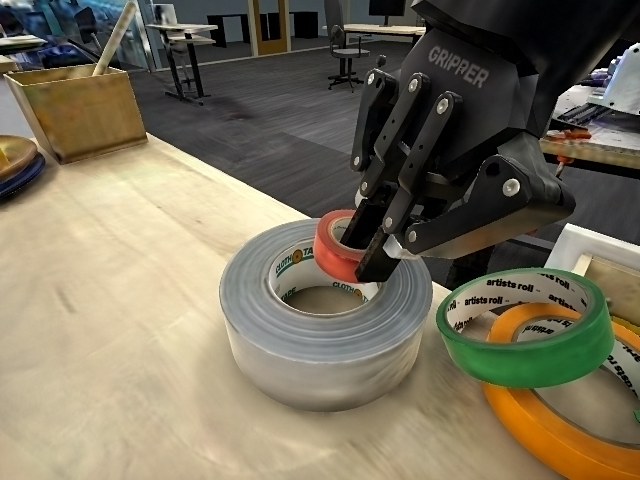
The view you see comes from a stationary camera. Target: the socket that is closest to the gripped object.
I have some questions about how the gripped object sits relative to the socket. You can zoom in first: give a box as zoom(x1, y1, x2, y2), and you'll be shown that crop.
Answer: zoom(230, 130, 520, 420)
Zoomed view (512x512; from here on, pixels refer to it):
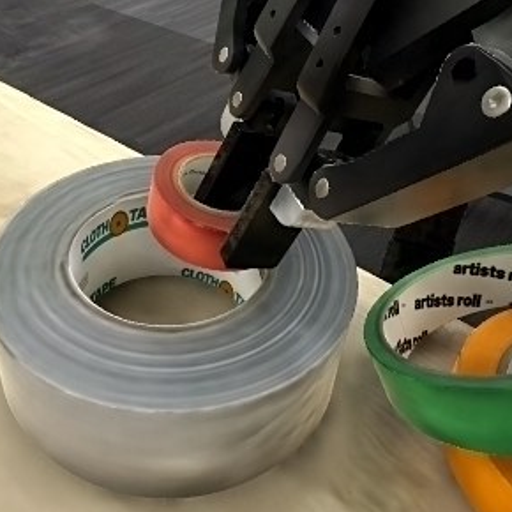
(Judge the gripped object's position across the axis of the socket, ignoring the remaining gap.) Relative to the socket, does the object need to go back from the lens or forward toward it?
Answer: Forward toward the lens, 8.8 mm.
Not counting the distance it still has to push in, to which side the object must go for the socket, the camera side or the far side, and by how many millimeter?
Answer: To the camera side, 8.8 mm.
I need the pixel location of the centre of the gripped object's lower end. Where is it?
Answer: (215, 219)
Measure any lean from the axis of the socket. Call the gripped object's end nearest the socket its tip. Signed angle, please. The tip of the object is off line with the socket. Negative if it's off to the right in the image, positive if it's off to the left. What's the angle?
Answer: 8°
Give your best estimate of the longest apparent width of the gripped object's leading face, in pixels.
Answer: 141 px
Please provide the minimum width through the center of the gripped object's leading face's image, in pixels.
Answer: 92 px
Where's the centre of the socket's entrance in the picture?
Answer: (169, 251)
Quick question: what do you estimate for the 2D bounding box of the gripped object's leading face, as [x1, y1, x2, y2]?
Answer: [146, 175, 284, 272]
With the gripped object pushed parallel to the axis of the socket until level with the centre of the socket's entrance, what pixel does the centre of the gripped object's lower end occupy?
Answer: (214, 237)
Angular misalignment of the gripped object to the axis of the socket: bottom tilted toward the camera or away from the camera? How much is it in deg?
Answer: Away, 4°
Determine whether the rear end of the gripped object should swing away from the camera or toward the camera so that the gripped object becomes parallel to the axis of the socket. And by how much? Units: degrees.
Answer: Away, 4°
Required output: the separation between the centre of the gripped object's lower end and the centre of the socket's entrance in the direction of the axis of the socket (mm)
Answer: 9.1 mm
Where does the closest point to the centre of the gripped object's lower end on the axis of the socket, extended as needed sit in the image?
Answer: (169, 232)
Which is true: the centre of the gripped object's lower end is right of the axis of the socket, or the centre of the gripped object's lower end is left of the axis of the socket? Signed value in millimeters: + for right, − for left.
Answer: 17.2
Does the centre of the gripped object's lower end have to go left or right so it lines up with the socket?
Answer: Left
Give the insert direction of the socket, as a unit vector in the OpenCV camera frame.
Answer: [0.01, 0.81, 0.59]
